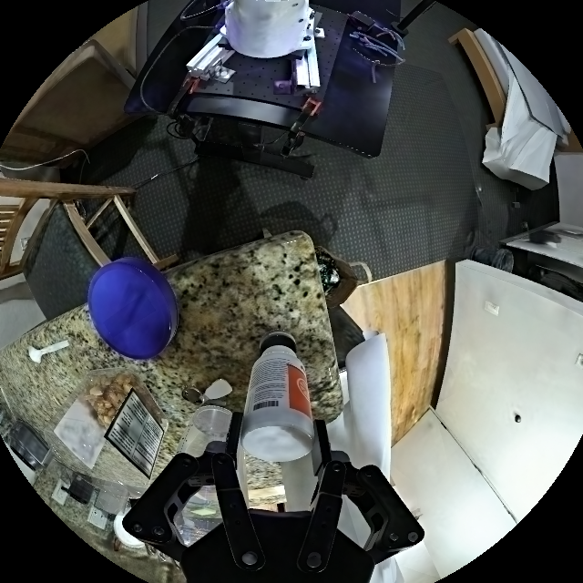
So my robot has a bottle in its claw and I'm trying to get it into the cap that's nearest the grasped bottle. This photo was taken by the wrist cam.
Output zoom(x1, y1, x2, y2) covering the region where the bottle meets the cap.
zoom(150, 250, 350, 450)
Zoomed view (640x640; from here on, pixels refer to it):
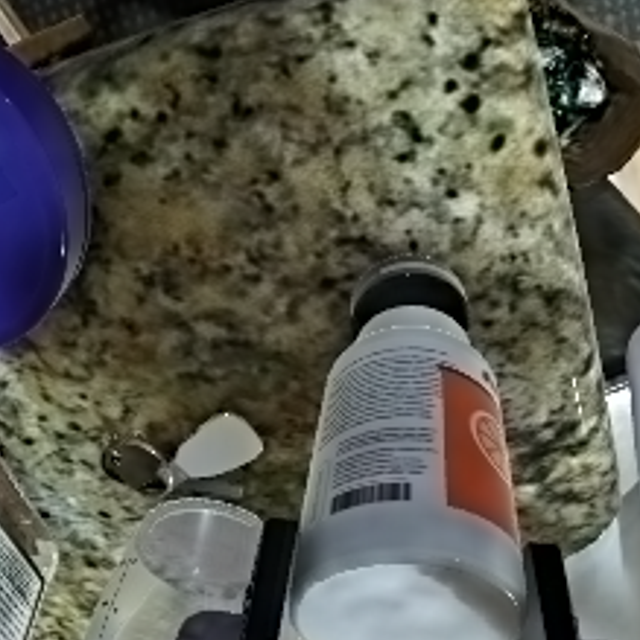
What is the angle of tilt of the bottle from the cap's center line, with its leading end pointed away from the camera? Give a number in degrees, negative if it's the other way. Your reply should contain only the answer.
1.4
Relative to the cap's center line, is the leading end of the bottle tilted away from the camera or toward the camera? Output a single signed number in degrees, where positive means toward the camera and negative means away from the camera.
-1.4
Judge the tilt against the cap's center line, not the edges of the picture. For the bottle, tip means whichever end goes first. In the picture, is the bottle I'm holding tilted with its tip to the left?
No
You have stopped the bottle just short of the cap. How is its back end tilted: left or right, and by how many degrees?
Left, 5.7°
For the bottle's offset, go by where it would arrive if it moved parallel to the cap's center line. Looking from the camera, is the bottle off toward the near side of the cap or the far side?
Far side
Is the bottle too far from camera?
Yes
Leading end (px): [413, 354]
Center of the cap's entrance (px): [411, 324]
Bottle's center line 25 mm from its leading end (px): [411, 402]
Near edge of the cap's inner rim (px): [404, 276]
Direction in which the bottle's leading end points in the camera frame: [-0.03, -0.30, 0.95]
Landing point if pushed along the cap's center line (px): [409, 332]
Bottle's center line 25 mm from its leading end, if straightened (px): [420, 403]
